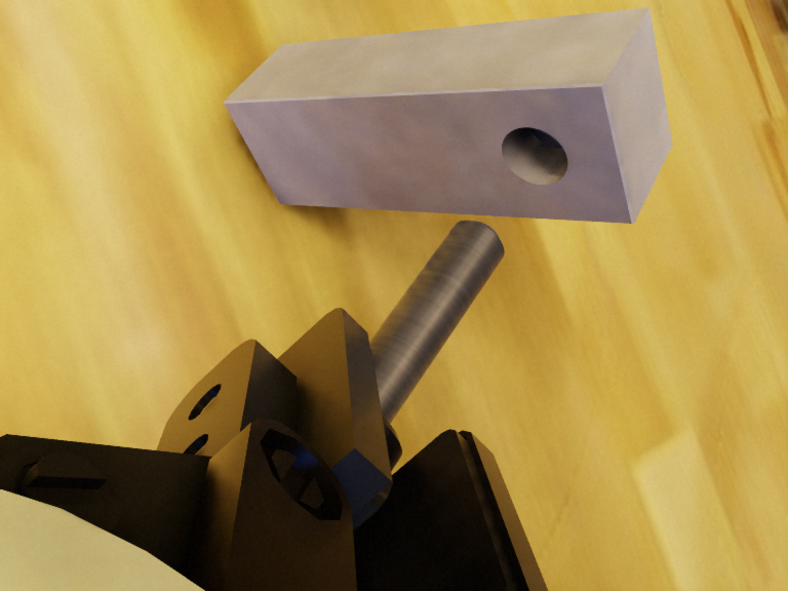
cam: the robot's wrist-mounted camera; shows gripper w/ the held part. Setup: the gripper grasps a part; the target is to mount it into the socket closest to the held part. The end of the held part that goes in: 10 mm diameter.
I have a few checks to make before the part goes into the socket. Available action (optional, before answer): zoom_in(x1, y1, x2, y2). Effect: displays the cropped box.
zoom_in(260, 20, 670, 430)
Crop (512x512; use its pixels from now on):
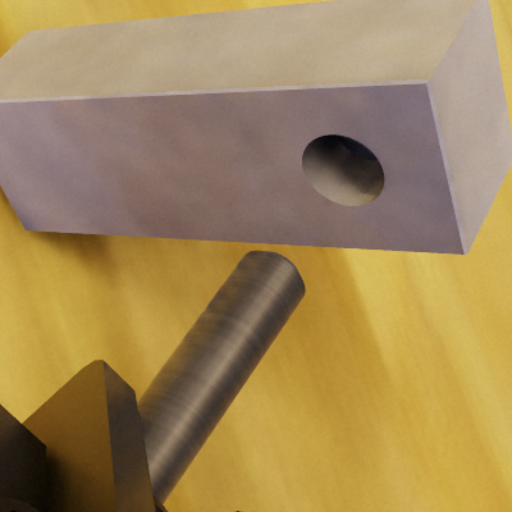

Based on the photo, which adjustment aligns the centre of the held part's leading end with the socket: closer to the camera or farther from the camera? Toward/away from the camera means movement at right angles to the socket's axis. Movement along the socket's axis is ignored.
closer

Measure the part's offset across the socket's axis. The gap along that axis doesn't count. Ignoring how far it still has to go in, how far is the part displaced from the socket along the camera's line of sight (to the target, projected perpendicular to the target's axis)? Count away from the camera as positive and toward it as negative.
+3.6 mm

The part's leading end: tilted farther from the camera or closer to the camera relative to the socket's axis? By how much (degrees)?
5 degrees closer

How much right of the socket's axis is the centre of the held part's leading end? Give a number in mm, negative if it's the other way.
-0.2

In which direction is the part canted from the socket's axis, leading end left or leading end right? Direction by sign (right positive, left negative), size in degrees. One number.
2

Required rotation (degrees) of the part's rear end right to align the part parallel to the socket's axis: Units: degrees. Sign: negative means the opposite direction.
2

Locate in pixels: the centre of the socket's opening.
[342, 171]

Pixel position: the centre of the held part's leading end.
[278, 270]

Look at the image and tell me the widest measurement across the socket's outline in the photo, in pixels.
88

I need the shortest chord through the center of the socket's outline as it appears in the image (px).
64

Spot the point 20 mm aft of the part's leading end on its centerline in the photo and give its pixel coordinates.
[203, 375]

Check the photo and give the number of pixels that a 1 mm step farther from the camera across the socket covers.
5.1

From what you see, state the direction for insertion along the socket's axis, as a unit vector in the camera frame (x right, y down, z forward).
[0.48, -0.70, 0.54]

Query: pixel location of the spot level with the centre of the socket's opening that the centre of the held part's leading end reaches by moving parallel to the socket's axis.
[331, 185]

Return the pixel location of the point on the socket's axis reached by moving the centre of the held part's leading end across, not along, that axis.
[288, 256]
